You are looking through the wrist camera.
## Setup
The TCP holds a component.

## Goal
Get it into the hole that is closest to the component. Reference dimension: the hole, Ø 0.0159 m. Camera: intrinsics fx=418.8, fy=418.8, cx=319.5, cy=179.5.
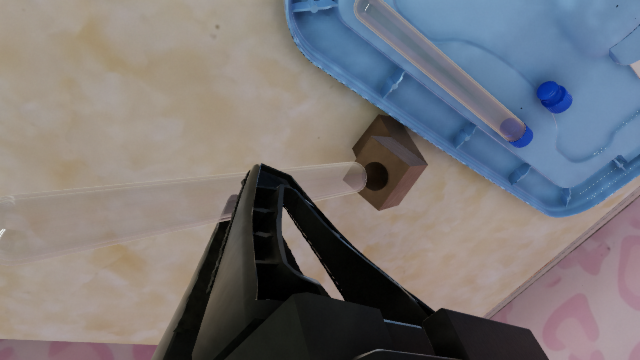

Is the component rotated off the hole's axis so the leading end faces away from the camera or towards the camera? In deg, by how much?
0.1 degrees towards
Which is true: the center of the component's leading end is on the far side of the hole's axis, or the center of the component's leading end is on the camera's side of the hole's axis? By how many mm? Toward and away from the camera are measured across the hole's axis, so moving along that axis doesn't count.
2 mm to the camera's side
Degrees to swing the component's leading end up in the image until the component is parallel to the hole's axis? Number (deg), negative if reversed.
-1.1
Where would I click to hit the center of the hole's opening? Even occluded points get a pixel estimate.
(374, 176)
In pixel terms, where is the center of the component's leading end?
(352, 177)
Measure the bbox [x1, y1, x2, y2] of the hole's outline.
[361, 161, 388, 190]
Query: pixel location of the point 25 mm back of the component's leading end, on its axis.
(326, 181)
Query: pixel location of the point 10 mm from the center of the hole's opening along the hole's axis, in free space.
(366, 177)
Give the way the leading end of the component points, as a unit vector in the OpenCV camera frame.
[0.53, -0.08, 0.84]
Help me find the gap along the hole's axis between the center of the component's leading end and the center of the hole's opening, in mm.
28
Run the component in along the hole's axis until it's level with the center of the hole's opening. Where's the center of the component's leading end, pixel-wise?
(377, 174)
